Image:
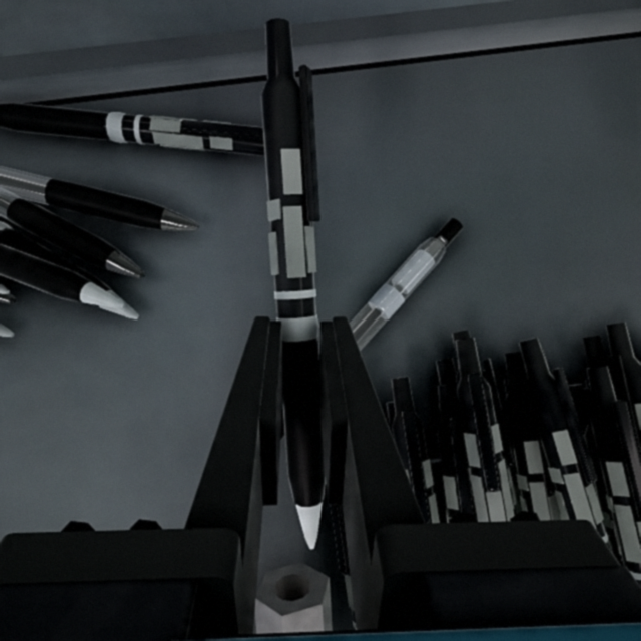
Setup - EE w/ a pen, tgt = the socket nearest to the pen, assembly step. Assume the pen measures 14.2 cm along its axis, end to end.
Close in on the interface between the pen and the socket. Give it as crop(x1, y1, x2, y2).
crop(130, 321, 450, 641)
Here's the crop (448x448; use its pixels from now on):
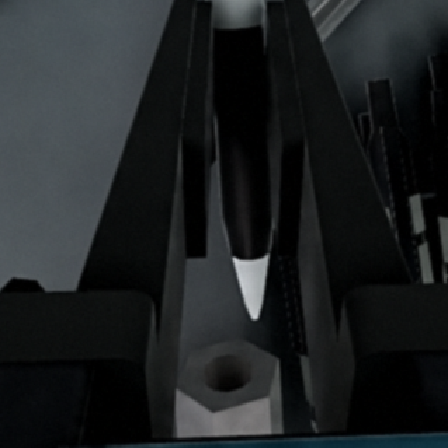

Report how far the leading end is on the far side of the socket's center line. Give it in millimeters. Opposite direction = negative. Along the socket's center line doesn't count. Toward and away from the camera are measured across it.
-7.2

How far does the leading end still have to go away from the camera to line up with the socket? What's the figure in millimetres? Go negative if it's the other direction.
7.2

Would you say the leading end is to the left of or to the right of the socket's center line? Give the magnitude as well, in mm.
6.4 mm right

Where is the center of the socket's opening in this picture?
[227, 372]

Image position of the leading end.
[254, 317]

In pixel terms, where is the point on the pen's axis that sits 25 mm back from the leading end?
[247, 203]

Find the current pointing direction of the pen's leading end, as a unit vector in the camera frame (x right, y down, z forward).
[0.06, 0.99, 0.12]

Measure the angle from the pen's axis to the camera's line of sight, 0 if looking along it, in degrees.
56

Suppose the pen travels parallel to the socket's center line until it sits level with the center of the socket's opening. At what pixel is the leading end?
[259, 393]
